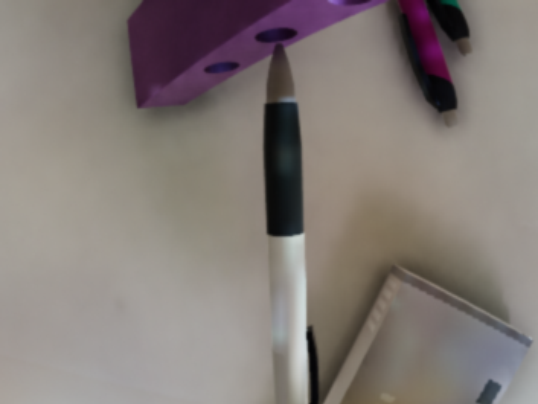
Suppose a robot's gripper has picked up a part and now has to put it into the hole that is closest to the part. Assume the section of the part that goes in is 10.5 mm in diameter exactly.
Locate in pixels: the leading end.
(278, 43)
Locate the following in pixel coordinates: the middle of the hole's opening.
(276, 35)
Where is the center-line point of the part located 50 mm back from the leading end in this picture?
(284, 215)
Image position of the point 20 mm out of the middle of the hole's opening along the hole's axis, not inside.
(285, 99)
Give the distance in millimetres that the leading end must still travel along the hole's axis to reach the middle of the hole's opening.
3.7 mm
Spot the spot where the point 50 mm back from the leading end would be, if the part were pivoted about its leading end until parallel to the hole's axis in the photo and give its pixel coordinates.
(303, 216)
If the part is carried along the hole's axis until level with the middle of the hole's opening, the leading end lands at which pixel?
(277, 31)
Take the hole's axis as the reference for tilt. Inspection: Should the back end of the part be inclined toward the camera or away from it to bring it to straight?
The back end should be inclined 8° toward the camera.
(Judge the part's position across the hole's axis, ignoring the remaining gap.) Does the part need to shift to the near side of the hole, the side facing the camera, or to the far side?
far
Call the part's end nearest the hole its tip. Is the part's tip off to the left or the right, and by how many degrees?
The right, 6°
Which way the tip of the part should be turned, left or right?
It should be turned to the left.
